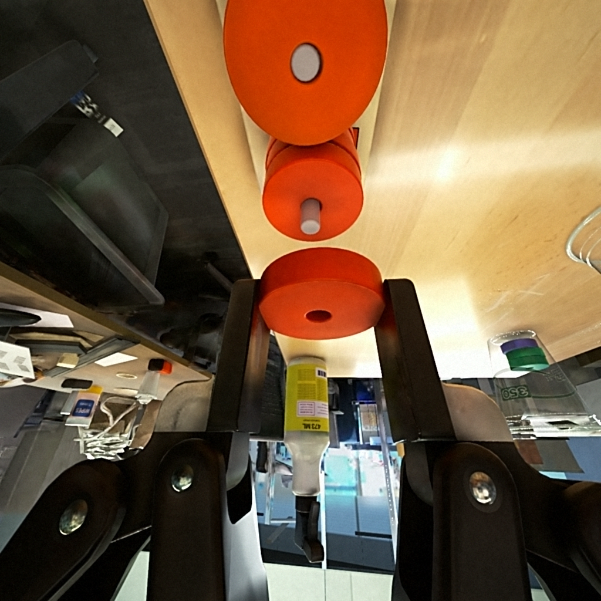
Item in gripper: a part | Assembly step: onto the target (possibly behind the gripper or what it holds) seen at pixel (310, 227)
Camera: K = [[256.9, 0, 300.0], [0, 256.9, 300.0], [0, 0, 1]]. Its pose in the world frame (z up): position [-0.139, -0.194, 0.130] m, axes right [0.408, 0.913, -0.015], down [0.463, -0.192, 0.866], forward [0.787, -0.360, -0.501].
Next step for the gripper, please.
Shift the part 0.28 cm left and 0.22 cm towards the camera. Then slide it straight on.

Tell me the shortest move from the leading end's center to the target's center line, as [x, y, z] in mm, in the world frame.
[-3.1, -1.8, 0.0]

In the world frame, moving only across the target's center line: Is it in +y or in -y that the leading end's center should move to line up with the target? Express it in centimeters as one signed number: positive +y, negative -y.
-0.18

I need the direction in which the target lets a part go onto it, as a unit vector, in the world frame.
[0.00, 0.00, -1.00]

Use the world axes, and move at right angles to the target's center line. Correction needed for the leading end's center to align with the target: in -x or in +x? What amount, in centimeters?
-x, 0.31 cm

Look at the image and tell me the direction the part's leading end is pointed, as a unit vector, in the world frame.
[0.01, -0.01, -1.00]
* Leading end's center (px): (319,287)
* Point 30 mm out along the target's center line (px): (310,302)
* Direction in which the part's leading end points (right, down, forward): [0.01, -0.86, 0.51]
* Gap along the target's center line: 2.33 cm
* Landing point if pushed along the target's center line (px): (318,232)
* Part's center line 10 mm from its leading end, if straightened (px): (320,316)
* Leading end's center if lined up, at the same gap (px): (310,283)
